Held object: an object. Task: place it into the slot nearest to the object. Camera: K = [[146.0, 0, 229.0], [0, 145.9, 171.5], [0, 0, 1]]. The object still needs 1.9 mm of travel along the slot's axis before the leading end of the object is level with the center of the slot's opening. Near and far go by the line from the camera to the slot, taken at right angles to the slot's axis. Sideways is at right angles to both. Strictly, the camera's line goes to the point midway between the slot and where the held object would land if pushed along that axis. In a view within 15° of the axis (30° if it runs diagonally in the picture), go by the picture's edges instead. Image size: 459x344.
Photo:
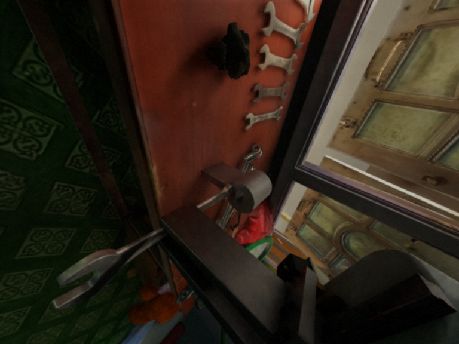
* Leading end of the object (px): [231, 189]
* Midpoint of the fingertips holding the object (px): [174, 219]
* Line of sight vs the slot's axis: 48°
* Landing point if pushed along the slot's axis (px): [232, 188]
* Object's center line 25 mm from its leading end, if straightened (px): [217, 197]

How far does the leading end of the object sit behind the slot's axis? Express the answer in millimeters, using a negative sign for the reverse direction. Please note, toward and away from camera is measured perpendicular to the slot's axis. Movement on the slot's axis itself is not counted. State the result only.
1

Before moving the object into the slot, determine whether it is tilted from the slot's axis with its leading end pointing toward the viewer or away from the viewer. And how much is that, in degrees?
13° away

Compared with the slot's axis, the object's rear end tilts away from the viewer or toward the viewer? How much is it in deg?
13° toward
